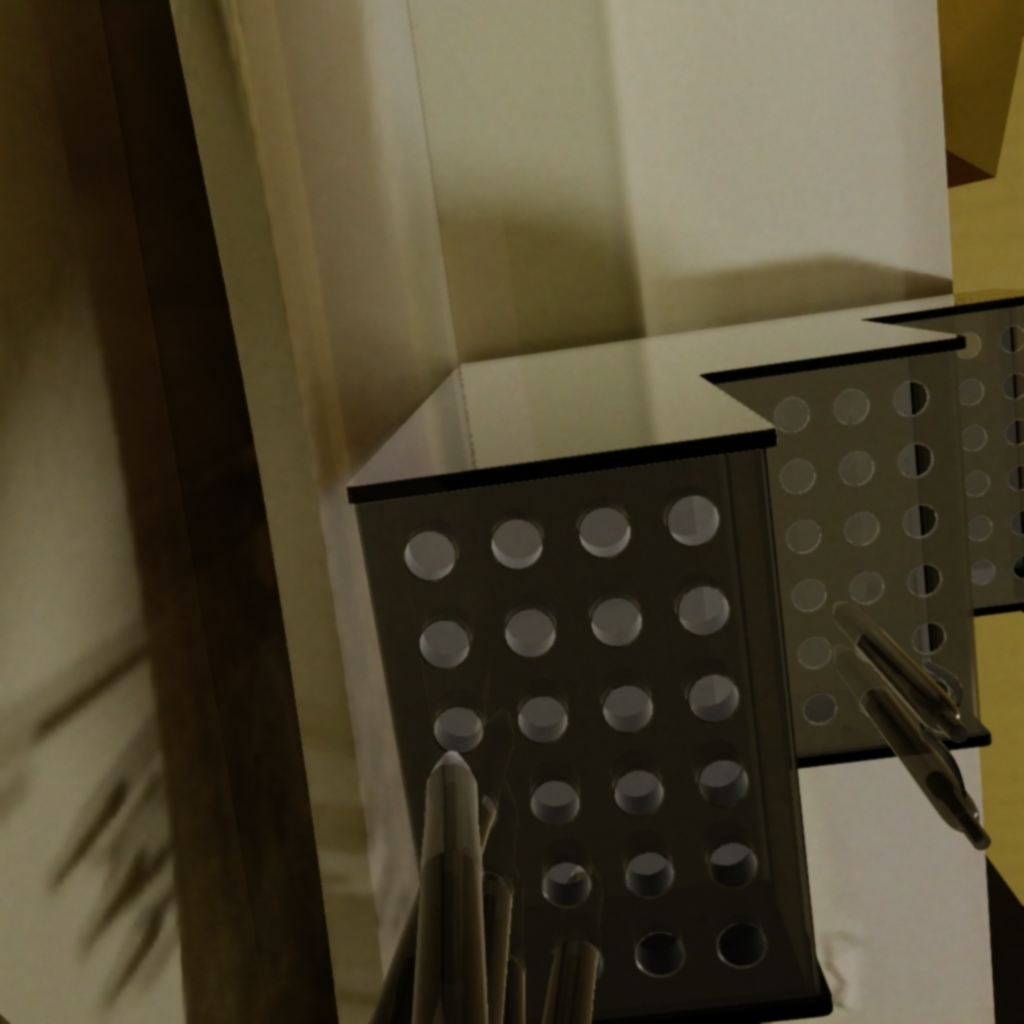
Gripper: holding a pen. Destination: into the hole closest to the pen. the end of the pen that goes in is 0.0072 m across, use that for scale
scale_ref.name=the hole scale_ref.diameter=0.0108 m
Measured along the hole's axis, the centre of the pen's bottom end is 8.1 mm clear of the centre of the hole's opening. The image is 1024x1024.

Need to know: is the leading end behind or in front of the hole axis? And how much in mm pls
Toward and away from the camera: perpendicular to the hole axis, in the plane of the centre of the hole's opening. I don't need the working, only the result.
3.0 mm behind
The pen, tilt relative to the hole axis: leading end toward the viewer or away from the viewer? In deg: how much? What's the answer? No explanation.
3.1 deg away
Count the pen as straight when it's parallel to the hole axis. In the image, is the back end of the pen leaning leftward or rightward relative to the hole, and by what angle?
Rightward, 4.9°
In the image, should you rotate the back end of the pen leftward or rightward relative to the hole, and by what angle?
Leftward, 4.9°
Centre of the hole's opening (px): (458, 730)
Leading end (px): (451, 757)
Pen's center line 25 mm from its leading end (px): (451, 805)
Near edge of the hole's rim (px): (463, 708)
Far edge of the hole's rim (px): (453, 752)
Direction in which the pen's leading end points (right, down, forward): [-0.05, -0.17, 0.98]
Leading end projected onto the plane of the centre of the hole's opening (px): (455, 742)
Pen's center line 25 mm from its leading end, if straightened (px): (439, 809)
